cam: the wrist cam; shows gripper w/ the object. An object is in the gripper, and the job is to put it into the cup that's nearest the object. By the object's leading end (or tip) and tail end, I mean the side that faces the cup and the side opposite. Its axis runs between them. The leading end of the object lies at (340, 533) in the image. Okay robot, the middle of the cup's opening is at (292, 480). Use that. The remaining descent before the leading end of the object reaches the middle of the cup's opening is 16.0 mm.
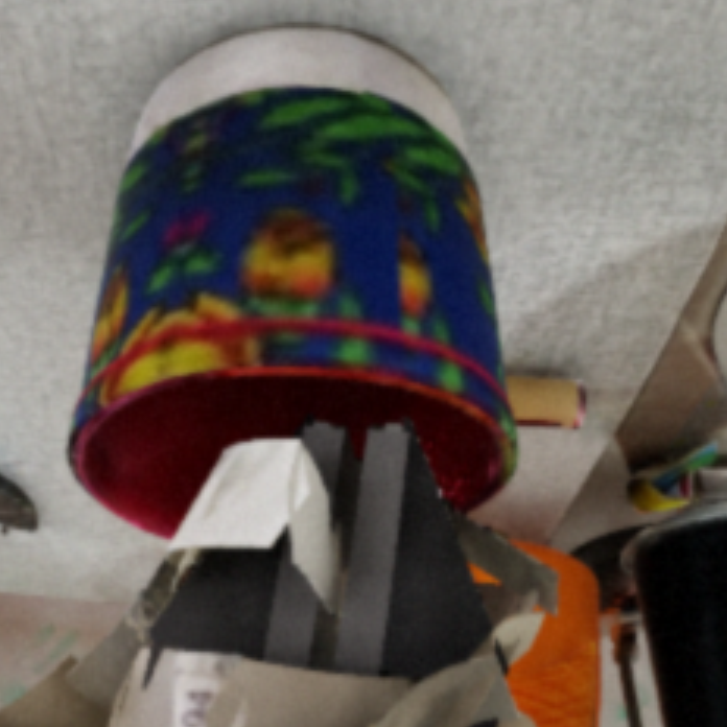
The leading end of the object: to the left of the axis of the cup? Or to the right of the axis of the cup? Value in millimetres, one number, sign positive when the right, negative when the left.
+8.1
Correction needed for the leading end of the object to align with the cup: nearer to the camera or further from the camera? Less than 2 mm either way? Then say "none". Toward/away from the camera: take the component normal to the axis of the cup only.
Further
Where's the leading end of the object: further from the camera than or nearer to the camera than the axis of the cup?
Nearer
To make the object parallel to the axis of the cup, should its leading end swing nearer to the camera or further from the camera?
Further
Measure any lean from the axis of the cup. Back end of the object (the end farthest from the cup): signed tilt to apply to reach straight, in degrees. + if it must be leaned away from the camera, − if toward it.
-5°
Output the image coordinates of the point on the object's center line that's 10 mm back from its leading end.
(341, 594)
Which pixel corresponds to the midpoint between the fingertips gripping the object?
(362, 469)
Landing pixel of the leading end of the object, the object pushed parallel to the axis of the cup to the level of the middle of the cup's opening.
(338, 445)
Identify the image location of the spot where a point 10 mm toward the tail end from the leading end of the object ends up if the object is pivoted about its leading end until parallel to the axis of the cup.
(341, 593)
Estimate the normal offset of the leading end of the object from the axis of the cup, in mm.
15.7 mm
